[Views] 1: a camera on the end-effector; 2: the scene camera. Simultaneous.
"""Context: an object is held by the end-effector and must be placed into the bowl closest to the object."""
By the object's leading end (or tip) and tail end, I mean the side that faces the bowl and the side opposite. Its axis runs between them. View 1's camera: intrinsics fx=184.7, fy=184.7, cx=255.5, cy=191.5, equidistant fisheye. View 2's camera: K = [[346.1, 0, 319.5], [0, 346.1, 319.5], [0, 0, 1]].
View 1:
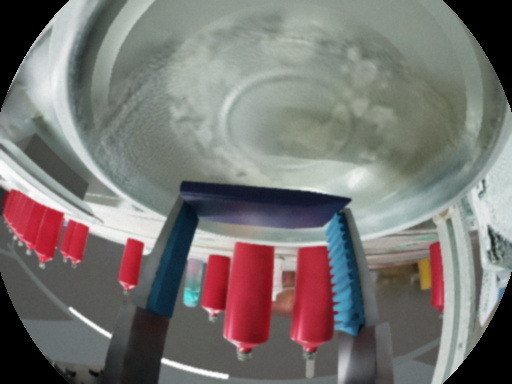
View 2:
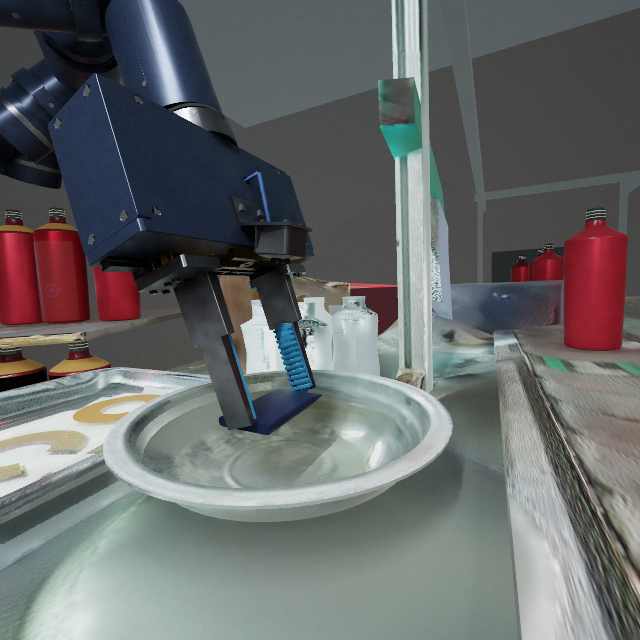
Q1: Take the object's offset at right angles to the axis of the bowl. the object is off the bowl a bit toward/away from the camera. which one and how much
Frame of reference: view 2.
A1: toward, 10 mm

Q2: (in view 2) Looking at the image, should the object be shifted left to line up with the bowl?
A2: No
